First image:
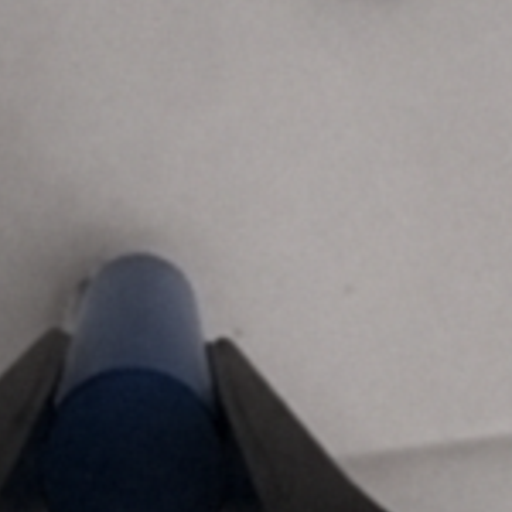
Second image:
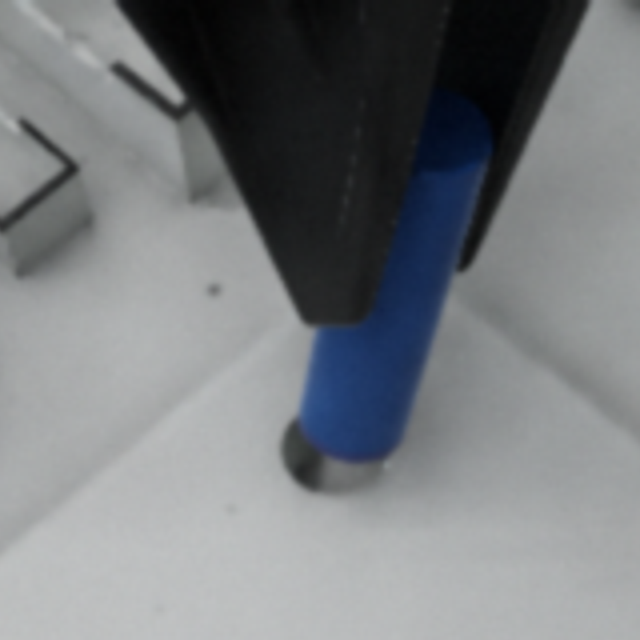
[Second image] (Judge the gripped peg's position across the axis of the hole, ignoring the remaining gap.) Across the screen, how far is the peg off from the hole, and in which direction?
2.6 mm to the right

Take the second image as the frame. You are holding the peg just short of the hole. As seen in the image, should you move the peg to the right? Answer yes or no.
No

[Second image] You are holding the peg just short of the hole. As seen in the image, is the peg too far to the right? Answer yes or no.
Yes

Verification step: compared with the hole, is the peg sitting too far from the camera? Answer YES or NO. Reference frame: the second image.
NO

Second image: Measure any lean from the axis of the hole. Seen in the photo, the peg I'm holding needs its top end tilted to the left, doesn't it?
Yes

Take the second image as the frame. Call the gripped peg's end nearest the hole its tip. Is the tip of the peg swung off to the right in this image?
No.

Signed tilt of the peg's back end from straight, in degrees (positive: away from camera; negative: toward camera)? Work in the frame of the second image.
+9°

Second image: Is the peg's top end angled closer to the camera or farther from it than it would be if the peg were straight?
It's angled farther from the camera.

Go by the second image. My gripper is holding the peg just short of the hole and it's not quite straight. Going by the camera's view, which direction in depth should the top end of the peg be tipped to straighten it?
Toward the camera
